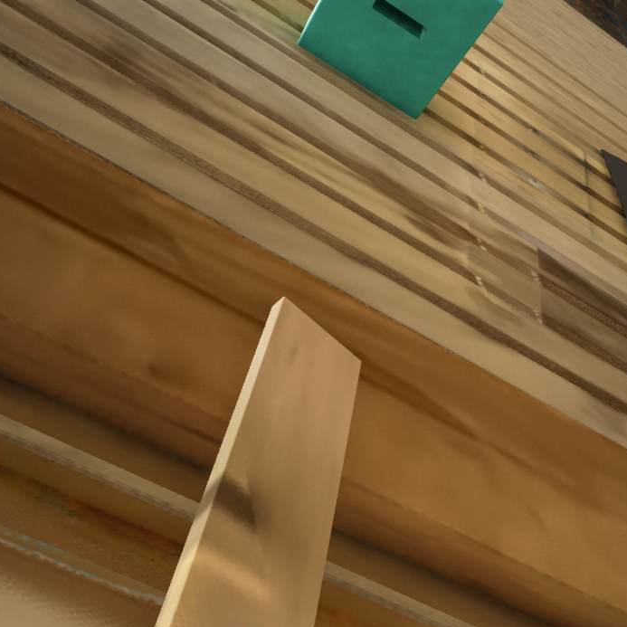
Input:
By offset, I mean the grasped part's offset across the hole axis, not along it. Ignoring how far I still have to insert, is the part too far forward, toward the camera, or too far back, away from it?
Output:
It's too far forward.
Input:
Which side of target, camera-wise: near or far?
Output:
Near.
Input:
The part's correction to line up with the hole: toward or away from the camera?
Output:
Away
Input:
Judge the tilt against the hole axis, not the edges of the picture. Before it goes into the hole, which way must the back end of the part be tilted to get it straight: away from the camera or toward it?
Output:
The back end must be tilted 9° away from the camera.
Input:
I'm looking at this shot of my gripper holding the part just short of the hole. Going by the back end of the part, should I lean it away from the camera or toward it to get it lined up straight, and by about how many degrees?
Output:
Away from the camera, 9°
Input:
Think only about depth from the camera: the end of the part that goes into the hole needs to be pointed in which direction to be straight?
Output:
Toward the camera
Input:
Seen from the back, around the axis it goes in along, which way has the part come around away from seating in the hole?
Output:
Clockwise
